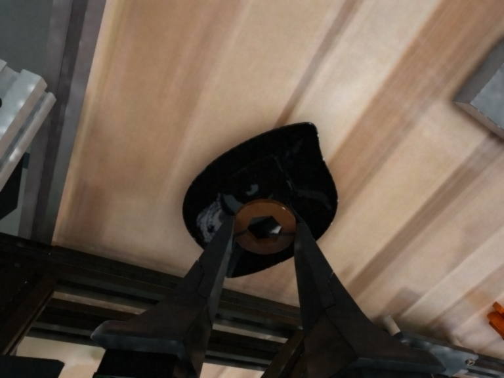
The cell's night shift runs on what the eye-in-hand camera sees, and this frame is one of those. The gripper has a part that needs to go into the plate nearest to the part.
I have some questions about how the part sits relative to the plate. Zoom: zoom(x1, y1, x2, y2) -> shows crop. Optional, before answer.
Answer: zoom(90, 60, 350, 320)
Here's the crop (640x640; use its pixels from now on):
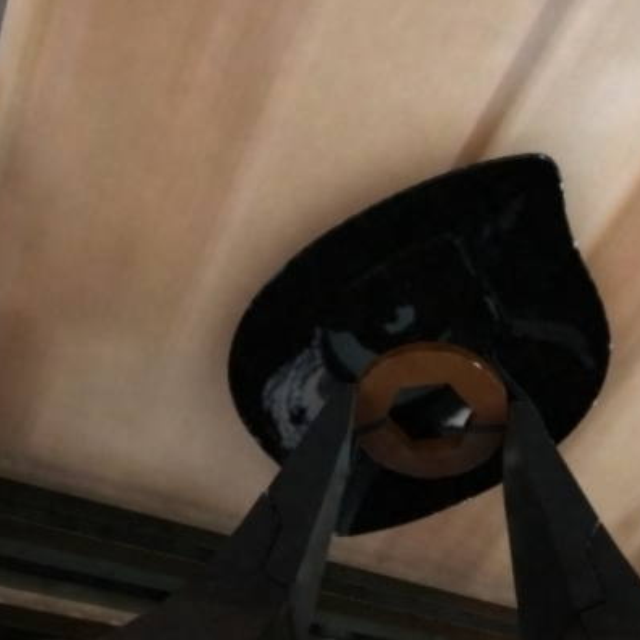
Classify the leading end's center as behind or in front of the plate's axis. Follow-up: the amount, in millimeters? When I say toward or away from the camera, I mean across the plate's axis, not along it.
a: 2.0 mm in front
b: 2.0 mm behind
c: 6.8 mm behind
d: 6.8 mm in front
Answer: c
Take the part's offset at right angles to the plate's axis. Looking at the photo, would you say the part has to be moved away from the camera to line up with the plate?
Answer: No
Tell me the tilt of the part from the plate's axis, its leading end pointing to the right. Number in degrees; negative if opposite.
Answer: 9.0
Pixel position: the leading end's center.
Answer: (429, 406)
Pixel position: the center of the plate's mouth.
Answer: (425, 375)
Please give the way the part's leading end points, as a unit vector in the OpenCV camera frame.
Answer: [0.05, -0.47, 0.88]
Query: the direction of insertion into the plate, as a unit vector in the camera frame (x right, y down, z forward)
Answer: [-0.11, -0.47, 0.87]
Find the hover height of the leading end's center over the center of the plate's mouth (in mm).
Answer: 3.4
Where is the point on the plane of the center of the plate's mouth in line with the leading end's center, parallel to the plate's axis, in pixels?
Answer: (427, 398)
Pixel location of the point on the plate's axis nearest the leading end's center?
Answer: (427, 383)
